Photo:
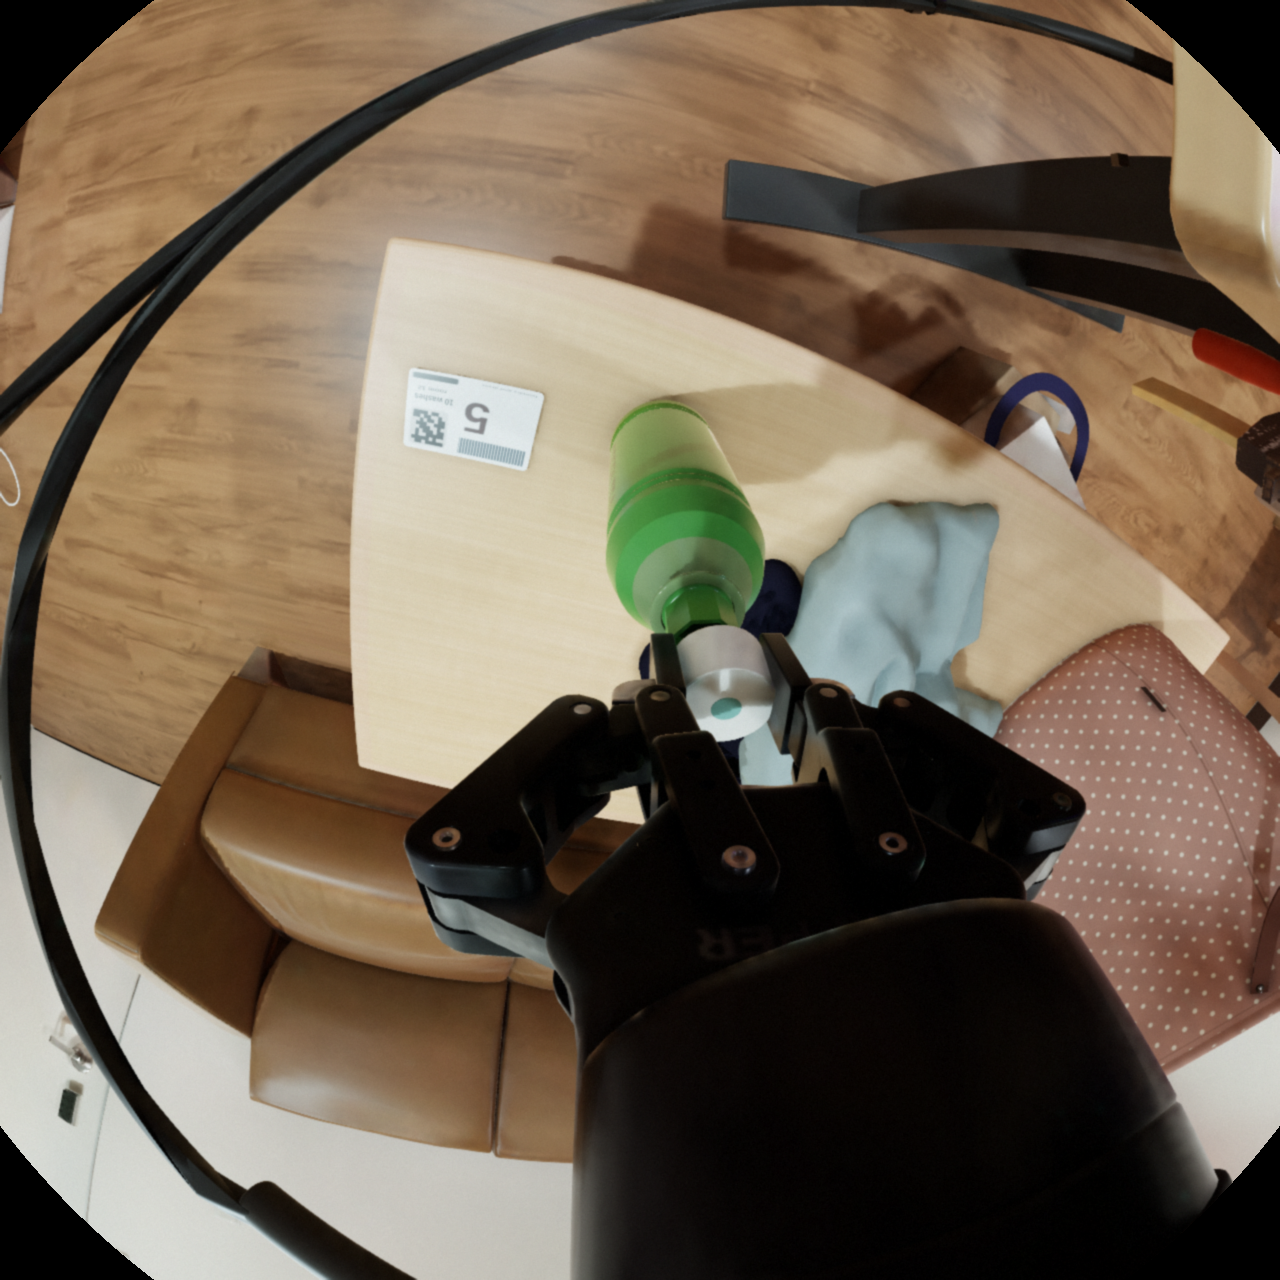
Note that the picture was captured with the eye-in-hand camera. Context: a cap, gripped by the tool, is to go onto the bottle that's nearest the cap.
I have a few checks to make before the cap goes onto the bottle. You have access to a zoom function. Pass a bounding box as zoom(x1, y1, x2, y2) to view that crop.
zoom(660, 580, 820, 740)
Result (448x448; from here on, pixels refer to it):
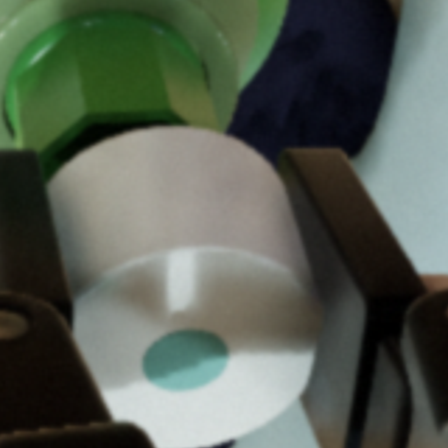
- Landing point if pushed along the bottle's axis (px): (151, 198)
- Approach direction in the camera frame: [-0.03, -0.62, 0.79]
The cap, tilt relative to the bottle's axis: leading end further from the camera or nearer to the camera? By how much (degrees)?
0.6° nearer
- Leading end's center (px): (158, 228)
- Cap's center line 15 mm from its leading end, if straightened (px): (177, 321)
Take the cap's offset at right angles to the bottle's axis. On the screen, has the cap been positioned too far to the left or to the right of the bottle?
It has been positioned too far to the right.
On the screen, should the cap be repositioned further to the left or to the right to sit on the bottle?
It should be repositioned further to the left.
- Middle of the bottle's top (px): (125, 192)
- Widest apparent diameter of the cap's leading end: 265 px
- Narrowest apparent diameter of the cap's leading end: 198 px
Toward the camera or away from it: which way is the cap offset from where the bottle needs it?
Away
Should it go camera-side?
Yes.
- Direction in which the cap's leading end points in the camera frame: [-0.04, -0.62, 0.78]
